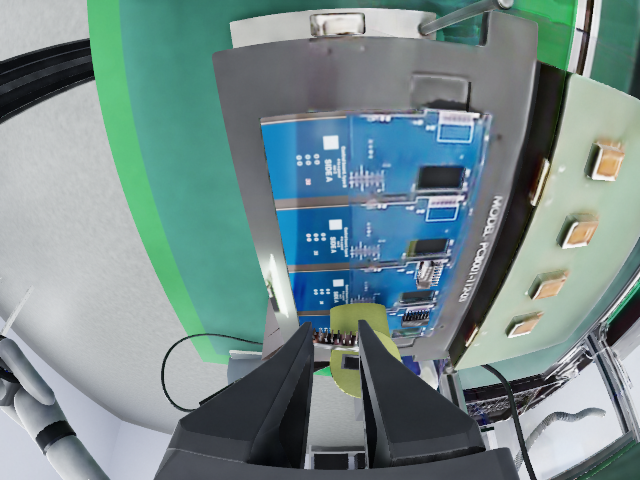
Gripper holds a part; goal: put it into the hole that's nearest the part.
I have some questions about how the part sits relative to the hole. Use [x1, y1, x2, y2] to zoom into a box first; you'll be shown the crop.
[270, 280, 430, 440]
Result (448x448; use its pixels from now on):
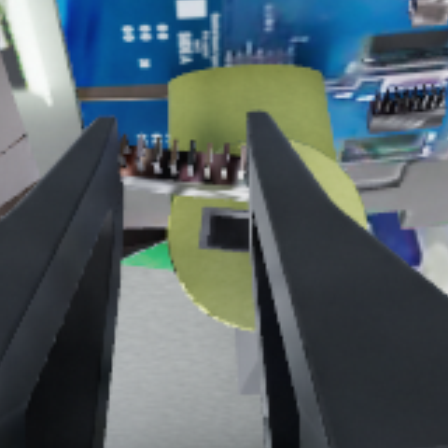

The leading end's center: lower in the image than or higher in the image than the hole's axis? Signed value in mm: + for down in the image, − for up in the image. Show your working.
Leading end at [185, 180], hole at [268, 232]
Gap along the axis ≈ 27.8 mm
Pushed straight in, it lands at [187, 204]
Its miss has a component of 31.8 px up in the image
Scale that way ≈ 5.01 px/mm
Offset = 31.8 / 5.01 = 6.3 mm
So: -6.3

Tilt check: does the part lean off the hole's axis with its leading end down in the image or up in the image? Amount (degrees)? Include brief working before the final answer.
Leading end at [185, 180]
10 mm back along its center line: [183, 163]
If it were straight, that would be at [185, 170]
The difference has a component of 7.1 px up in the image
At about 6.42 px/mm, that's 7.1 / 6.42 = 1.1 mm
Its rear end leans asin(1.1 / 10) = 6° that way, so its leading end points down in the image
So: 6° down

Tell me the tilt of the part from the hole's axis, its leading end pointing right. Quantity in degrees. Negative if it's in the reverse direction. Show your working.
Leading end at [185, 180]
10 mm back along its center line: [183, 163]
If it were straight, that would be at [185, 170]
The difference has a component of 1.7 px left
At about 6.65 px/mm, that's 1.7 / 6.65 = 0.3 mm
Its rear end leans asin(0.3 / 10) = 2° that way, so its leading end points right
So: +2

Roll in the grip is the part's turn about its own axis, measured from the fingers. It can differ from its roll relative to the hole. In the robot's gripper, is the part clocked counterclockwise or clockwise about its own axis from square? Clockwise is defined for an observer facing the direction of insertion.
Clockwise
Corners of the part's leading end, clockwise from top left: [125, 160], [250, 171], [247, 201], [120, 188]
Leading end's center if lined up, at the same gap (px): [283, 215]
